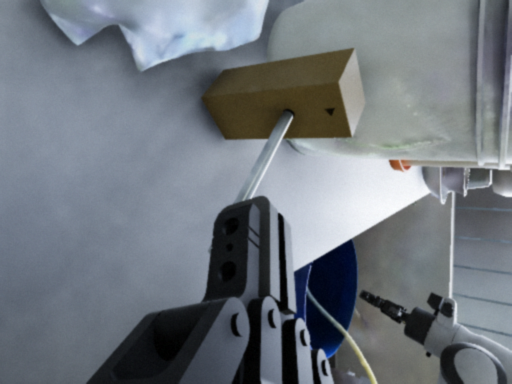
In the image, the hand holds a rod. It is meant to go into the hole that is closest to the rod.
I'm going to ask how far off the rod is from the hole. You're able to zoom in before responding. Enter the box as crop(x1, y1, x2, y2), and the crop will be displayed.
crop(230, 80, 330, 180)
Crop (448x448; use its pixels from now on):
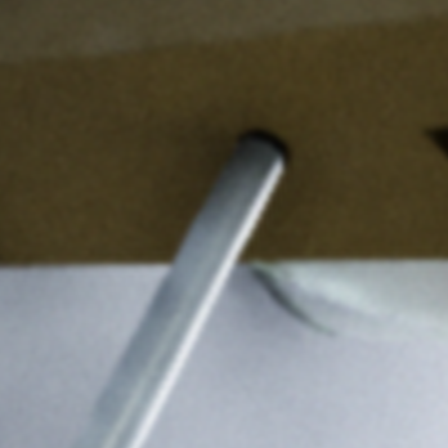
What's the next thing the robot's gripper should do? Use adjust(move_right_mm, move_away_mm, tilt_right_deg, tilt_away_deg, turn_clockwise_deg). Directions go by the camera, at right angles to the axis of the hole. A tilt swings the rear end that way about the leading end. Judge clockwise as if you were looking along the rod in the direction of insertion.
adjust(0.1, -0.4, -1, 0, 0)
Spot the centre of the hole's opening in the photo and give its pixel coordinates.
(263, 151)
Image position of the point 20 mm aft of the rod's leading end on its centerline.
(194, 279)
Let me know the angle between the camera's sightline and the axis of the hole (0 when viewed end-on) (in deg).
44.7
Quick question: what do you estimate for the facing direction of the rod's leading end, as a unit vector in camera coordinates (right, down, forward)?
[0.39, -0.76, 0.52]
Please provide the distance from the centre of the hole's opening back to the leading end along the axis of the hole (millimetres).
1.0
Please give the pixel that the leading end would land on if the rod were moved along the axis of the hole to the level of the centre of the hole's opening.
(260, 153)
